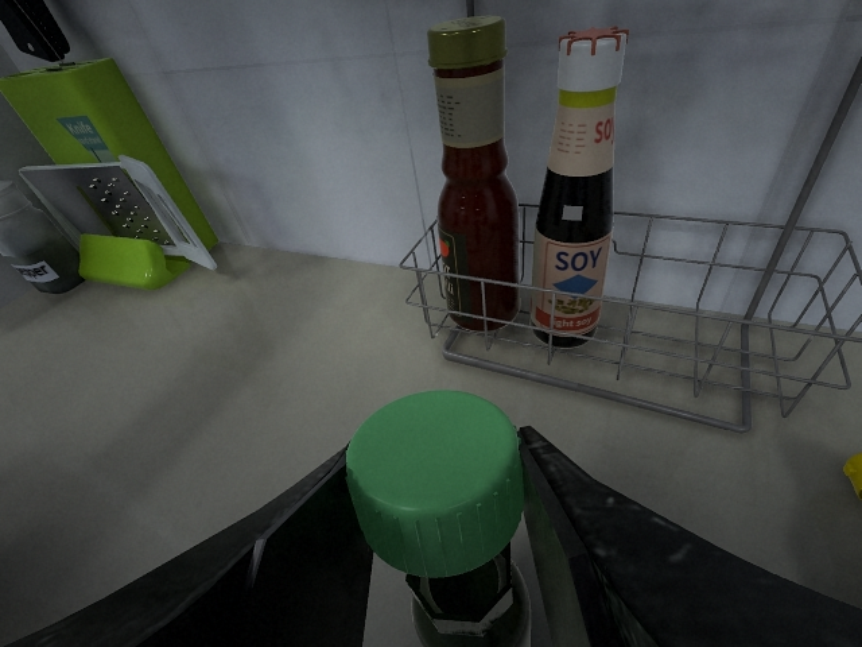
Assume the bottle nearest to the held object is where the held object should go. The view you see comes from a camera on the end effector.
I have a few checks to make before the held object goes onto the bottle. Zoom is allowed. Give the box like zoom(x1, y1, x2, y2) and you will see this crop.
zoom(180, 277, 550, 647)
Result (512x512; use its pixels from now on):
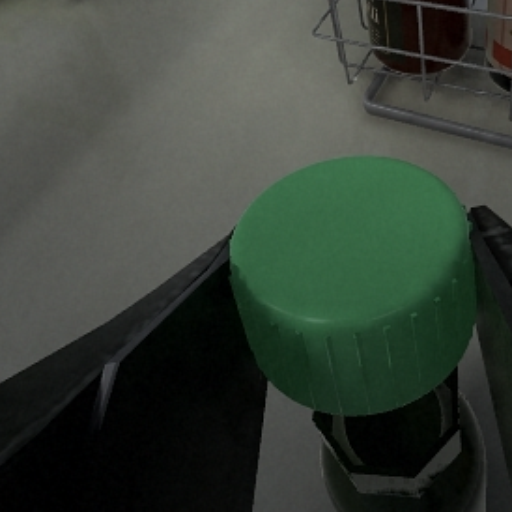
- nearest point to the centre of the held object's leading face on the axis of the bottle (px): (363, 307)
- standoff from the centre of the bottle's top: 36.9 mm
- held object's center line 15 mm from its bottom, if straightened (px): (348, 259)
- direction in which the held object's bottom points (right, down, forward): [0.13, 0.89, 0.44]
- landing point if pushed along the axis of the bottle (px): (384, 390)
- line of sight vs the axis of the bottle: 19 degrees
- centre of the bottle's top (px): (386, 390)
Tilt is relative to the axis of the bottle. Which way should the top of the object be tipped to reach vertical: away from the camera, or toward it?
toward
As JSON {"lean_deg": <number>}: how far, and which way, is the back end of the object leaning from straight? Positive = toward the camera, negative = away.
{"lean_deg": -15}
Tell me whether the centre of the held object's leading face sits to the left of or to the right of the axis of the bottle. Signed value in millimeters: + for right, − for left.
-0.4
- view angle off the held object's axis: 41 degrees
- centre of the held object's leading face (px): (361, 307)
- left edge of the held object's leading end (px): (248, 336)
